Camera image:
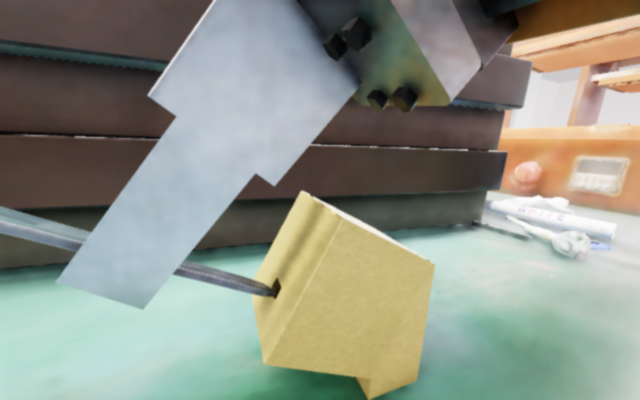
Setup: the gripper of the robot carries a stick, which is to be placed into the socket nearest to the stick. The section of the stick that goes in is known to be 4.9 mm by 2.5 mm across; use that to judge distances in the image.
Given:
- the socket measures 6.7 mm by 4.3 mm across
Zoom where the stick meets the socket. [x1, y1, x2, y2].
[150, 220, 300, 370]
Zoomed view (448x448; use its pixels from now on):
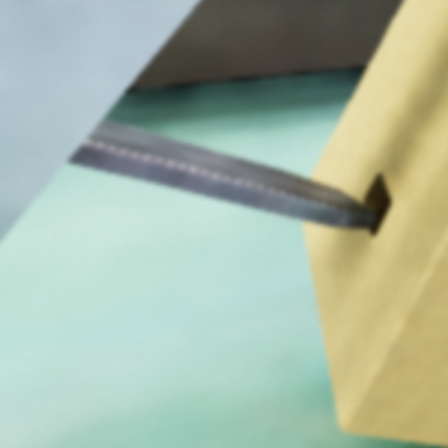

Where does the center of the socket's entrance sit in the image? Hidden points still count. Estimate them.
[376, 203]

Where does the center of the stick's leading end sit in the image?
[372, 219]

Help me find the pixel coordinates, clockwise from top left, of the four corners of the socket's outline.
[379, 168], [393, 203], [373, 241], [361, 203]

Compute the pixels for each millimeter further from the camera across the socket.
3.9

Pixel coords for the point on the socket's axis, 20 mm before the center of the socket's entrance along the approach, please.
[185, 147]

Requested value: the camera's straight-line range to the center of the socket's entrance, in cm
8.1 cm

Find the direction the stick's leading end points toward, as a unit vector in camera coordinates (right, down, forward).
[0.80, 0.41, 0.43]

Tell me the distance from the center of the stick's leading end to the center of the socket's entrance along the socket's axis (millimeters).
0.0 mm

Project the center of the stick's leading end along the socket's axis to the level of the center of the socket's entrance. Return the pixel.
[372, 219]

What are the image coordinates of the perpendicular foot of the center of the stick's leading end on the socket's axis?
[376, 203]

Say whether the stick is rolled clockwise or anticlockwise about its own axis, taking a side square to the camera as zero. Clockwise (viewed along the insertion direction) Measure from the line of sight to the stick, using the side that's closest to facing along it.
clockwise

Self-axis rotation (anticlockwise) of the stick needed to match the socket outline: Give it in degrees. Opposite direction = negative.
1

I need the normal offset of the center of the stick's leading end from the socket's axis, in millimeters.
1.6 mm
